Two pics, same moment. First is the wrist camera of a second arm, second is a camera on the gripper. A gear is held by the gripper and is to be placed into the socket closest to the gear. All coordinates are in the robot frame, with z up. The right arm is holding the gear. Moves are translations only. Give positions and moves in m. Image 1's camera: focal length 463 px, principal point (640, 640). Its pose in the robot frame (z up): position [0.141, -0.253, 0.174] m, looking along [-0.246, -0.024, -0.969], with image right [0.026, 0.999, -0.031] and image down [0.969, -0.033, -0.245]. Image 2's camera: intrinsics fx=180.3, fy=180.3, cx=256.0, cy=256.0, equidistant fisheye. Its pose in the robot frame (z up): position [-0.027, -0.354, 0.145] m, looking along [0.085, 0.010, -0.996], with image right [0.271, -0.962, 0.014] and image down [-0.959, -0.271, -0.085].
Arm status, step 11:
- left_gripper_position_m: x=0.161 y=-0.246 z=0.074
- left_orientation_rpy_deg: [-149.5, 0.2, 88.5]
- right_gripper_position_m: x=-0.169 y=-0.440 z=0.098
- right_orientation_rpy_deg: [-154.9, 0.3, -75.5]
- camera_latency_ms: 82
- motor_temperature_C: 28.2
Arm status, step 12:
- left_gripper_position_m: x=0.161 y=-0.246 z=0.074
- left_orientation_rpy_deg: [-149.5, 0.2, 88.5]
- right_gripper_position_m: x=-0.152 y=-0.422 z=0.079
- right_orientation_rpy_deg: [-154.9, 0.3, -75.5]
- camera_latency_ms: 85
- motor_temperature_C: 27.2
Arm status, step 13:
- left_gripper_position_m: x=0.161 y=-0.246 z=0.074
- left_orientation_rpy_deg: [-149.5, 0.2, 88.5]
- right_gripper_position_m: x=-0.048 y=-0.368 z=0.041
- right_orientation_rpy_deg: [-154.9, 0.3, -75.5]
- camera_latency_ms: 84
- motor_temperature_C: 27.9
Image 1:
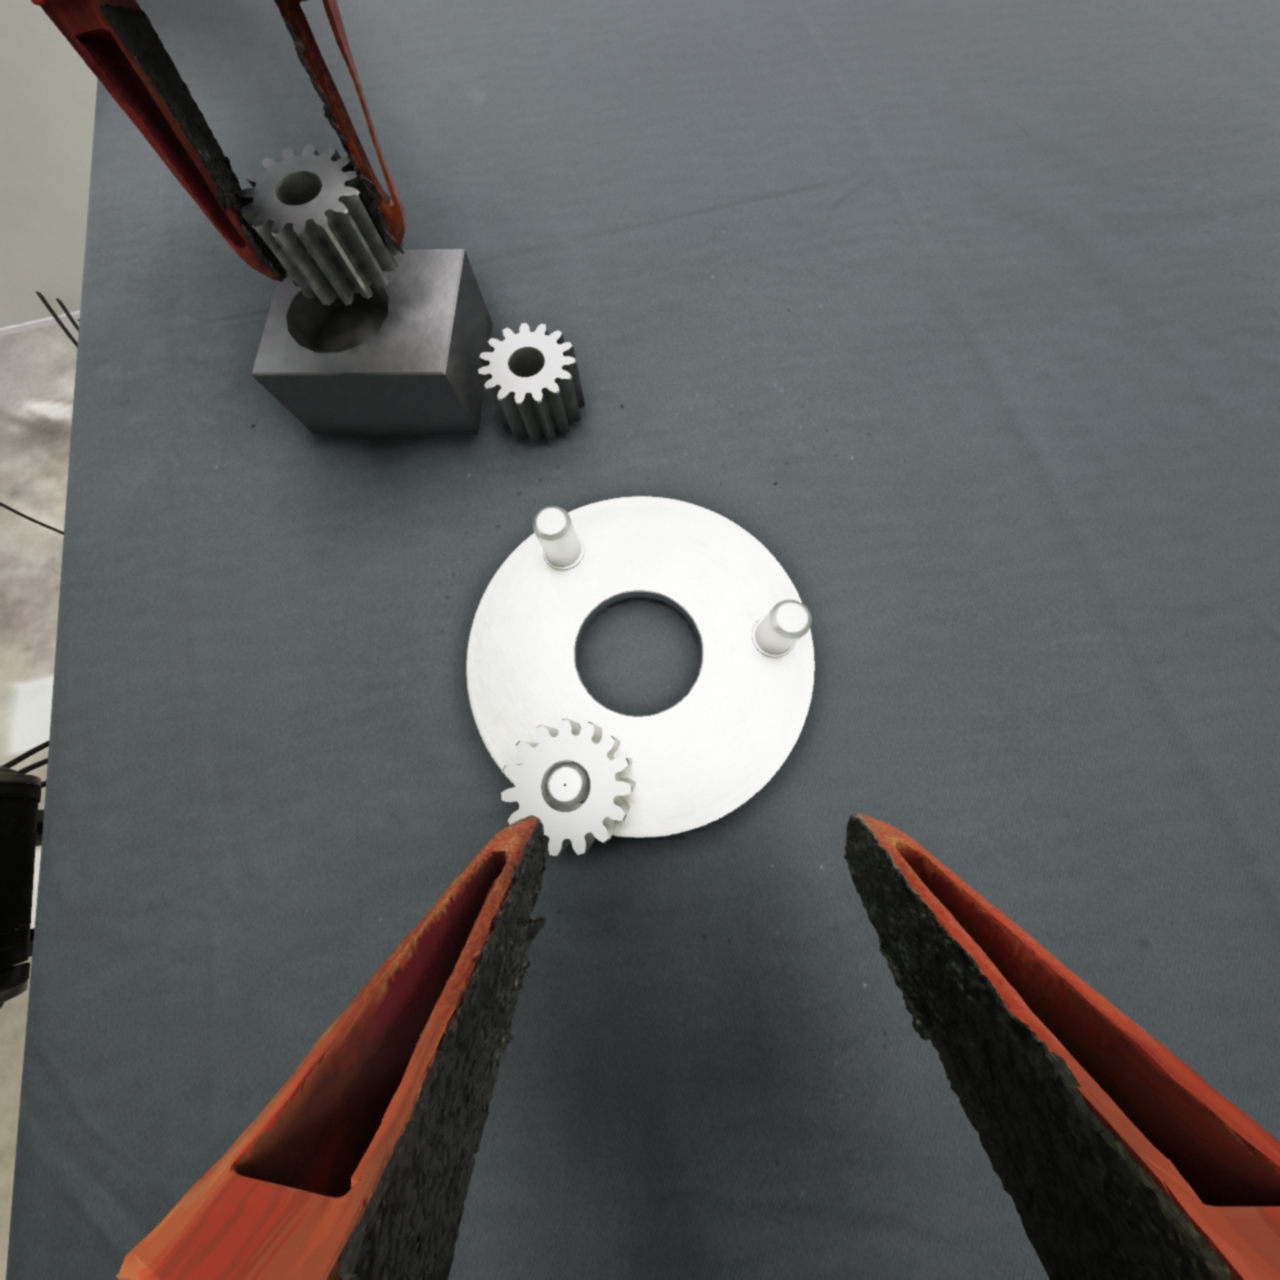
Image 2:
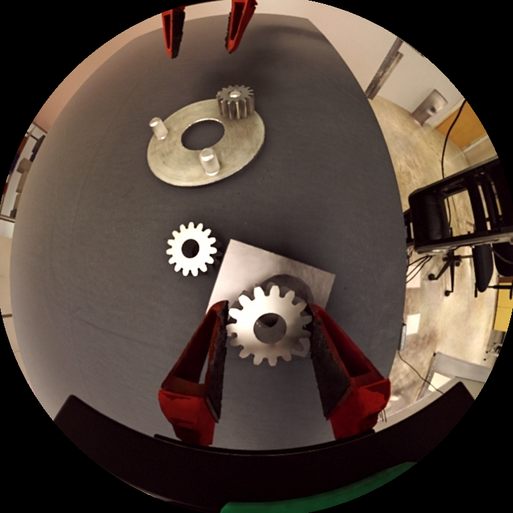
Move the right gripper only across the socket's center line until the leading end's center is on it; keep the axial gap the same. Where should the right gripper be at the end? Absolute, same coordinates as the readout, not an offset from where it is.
x=-0.041 y=-0.379 z=0.041
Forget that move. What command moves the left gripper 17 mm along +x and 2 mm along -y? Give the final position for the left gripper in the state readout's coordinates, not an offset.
x=0.178 y=-0.248 z=0.074
